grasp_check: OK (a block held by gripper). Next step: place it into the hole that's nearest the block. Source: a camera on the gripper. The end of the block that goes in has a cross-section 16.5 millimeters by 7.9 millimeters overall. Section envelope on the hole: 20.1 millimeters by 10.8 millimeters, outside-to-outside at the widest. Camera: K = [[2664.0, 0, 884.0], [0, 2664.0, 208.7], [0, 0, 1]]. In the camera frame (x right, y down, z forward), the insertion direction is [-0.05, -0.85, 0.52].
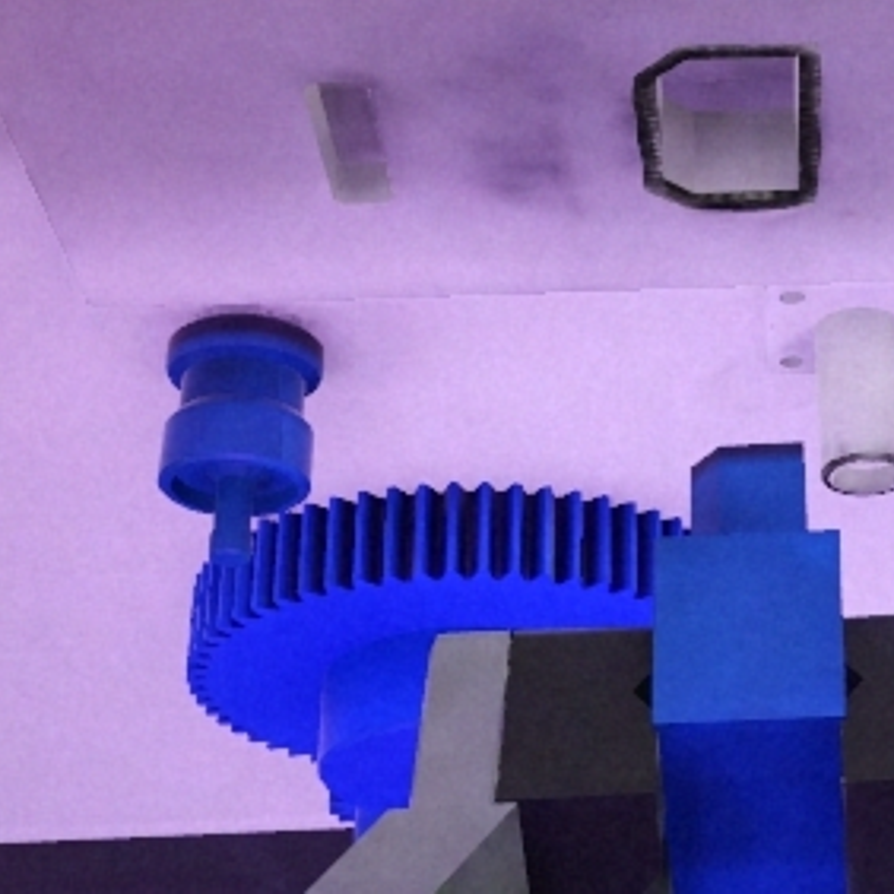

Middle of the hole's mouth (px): (729, 131)
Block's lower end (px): (750, 524)
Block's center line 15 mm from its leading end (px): (754, 690)
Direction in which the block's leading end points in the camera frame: [-0.05, -0.65, 0.76]
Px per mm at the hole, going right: 13.0
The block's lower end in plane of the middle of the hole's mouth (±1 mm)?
No
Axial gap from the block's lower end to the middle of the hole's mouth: 33.0 mm
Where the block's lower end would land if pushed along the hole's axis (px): (738, 132)
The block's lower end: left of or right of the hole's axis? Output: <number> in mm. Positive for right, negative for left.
0.7
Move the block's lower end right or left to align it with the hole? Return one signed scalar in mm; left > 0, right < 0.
0.7
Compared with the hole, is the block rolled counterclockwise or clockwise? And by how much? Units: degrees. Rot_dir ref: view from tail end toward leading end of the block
1° counterclockwise
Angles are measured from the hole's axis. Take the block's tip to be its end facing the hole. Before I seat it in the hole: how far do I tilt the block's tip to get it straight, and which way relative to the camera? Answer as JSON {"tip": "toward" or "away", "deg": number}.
{"tip": "toward", "deg": 18}
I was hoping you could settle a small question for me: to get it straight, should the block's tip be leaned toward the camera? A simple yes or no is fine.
Yes
